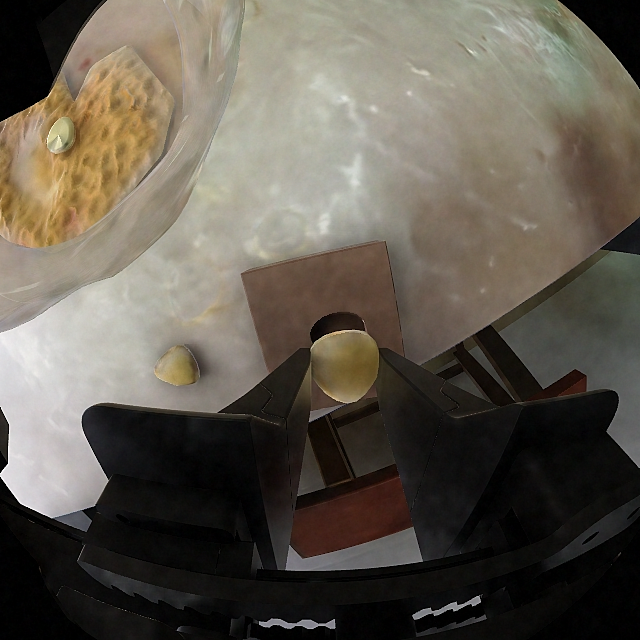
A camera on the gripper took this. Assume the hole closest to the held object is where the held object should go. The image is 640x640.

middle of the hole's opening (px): x=340, y=343
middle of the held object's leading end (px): x=345, y=359
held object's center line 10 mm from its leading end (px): x=348, y=375
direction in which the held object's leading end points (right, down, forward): [-0.03, -0.44, 0.90]
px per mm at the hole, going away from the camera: 2.0
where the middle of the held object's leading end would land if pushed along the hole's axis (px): x=338, y=334
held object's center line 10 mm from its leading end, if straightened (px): x=348, y=370
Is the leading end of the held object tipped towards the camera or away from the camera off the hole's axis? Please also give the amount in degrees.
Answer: towards, 11°
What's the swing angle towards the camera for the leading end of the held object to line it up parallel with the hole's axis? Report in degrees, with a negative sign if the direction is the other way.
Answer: -11
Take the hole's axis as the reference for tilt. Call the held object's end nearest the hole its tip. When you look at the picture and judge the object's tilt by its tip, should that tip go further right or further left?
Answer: The tip should go further left.
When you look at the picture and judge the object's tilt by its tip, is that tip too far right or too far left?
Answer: The tip is too far right.
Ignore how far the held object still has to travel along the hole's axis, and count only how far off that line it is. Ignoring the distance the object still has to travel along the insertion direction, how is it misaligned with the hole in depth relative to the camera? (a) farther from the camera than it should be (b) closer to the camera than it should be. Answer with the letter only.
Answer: b
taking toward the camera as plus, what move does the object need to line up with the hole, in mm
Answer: -4.6 mm
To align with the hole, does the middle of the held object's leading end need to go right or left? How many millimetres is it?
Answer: 0.0 mm
